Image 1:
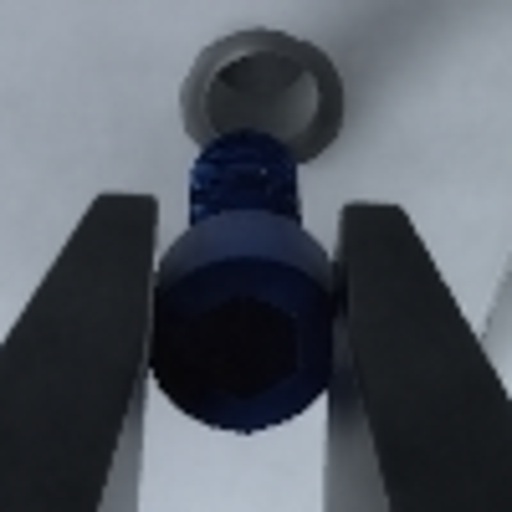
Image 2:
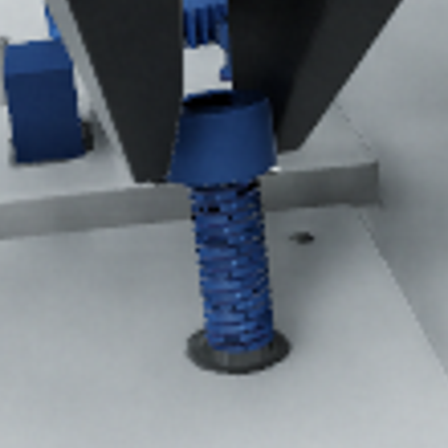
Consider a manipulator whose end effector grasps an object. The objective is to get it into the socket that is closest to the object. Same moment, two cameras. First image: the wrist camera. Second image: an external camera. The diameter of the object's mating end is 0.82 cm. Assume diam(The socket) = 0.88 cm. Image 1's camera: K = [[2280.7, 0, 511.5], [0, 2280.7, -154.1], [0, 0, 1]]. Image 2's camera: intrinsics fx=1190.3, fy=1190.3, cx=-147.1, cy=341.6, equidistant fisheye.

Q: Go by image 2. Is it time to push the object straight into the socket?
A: No. Tilt the object's rear end 4° right and 7° to the near side, pivoting on its leading end. Move the object 4.6 mm to the far side. Then slide it straight in.
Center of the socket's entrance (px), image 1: (262, 102)
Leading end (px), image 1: (244, 176)
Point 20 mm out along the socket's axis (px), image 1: (267, 238)
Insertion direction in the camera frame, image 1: [-0.12, -0.37, 0.92]
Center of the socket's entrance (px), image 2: (237, 347)
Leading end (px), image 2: (240, 338)
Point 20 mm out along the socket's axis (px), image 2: (229, 195)
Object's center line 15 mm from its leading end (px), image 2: (225, 215)
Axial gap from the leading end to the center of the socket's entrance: 3.8 mm
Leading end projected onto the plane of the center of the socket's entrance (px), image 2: (241, 366)
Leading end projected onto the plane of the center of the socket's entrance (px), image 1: (243, 151)
